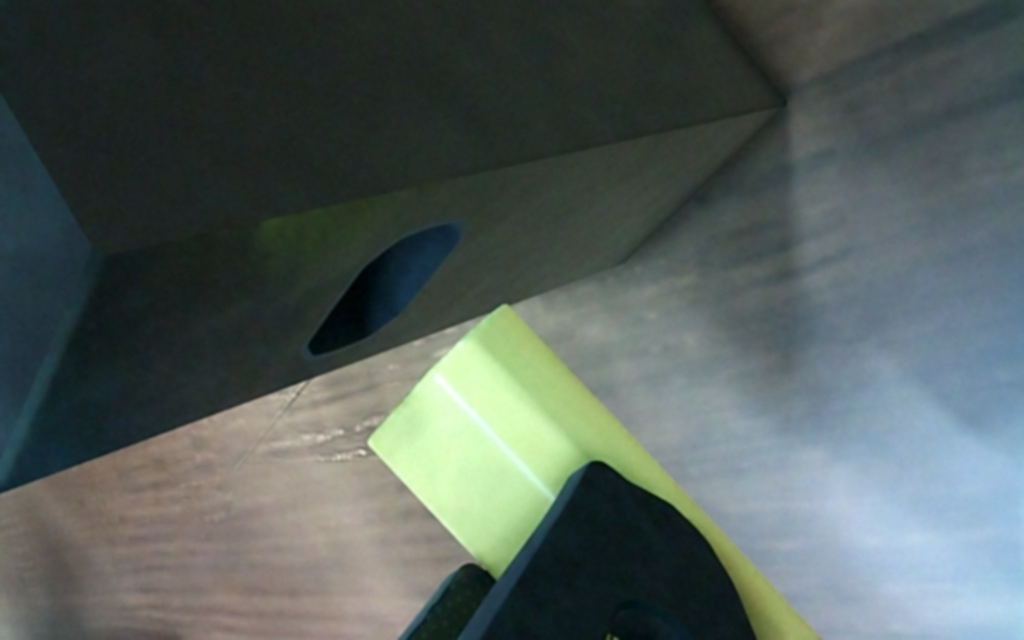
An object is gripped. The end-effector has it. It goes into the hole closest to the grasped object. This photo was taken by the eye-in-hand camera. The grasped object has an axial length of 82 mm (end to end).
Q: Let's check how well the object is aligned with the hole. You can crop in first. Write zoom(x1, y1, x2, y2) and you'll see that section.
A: zoom(160, 0, 780, 620)
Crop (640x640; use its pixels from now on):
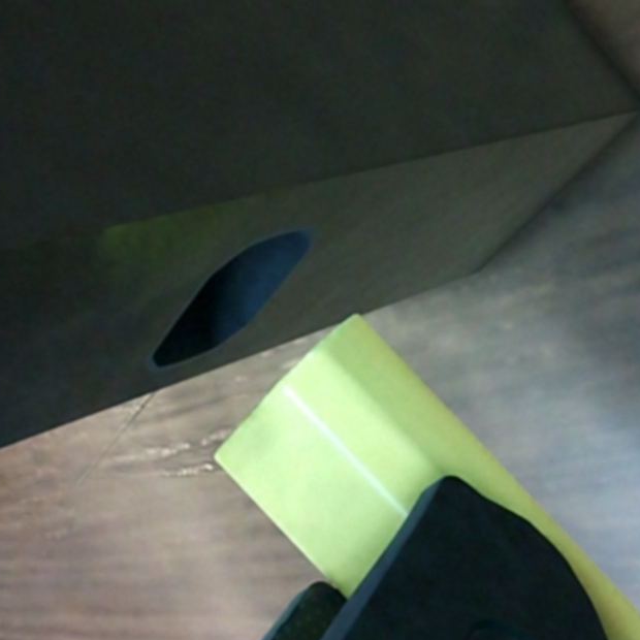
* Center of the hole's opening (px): (230, 301)
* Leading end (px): (282, 387)
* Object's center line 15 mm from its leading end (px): (379, 490)
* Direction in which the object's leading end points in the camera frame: [-0.69, -0.72, 0.06]
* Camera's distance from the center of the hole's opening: 12.7 cm
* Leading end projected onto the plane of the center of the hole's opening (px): (212, 281)
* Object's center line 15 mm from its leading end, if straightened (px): (360, 505)

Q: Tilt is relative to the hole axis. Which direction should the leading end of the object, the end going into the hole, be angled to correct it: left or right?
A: right

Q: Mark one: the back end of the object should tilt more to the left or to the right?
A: left

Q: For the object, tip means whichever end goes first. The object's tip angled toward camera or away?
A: toward

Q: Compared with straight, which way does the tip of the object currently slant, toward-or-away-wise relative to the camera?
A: Toward the camera

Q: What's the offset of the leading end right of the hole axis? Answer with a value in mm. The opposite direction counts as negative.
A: 0

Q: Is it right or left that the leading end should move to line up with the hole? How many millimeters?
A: 0 mm

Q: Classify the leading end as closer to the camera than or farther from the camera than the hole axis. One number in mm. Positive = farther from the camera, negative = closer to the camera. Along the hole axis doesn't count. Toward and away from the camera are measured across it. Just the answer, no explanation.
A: -9
